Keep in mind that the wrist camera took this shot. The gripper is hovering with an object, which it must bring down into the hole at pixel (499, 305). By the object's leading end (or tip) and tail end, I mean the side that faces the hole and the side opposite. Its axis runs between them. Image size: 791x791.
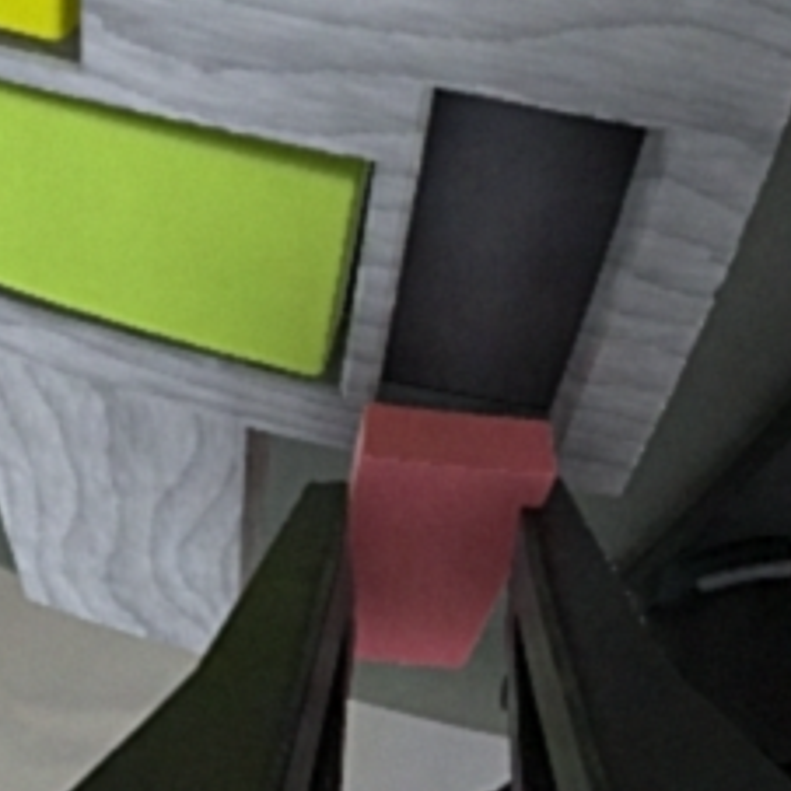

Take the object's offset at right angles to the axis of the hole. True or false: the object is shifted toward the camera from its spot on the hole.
False

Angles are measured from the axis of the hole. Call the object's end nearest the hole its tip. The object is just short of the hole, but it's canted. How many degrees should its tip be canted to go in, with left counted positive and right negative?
-7°

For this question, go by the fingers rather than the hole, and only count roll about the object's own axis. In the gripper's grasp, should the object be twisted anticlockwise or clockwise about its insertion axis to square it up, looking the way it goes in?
Anticlockwise

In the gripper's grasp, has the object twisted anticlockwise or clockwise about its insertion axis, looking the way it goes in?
Clockwise

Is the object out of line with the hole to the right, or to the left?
left

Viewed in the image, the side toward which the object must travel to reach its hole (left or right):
Right
